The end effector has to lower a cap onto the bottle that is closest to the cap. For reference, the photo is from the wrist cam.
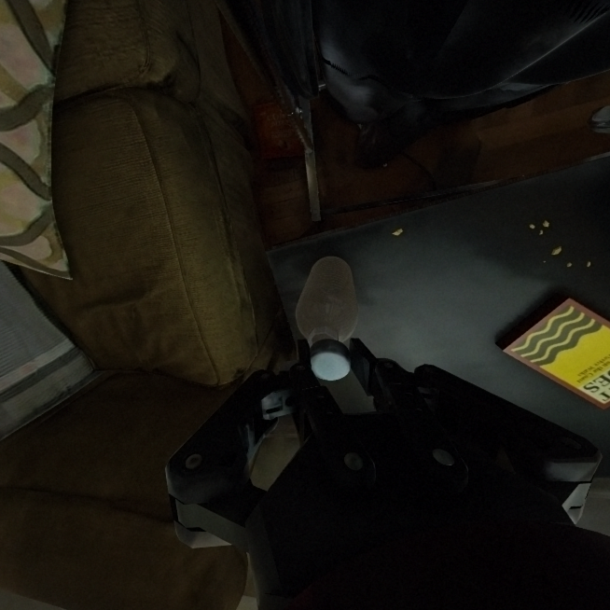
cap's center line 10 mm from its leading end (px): (328, 363)
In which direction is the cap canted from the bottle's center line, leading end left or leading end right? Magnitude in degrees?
1 deg left
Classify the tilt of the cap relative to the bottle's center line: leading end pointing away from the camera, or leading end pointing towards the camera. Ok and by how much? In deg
9 deg towards
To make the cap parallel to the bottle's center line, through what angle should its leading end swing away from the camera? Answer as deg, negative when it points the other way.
9
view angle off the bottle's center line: 34 deg
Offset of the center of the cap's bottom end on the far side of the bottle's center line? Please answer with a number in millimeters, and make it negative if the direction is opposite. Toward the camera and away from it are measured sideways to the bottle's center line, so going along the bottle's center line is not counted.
-1
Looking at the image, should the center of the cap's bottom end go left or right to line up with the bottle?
left
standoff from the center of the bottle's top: 12 mm
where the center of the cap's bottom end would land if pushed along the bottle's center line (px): (329, 344)
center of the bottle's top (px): (322, 344)
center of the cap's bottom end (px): (329, 353)
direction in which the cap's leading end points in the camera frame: [0.17, -0.51, 0.85]
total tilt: 9 deg
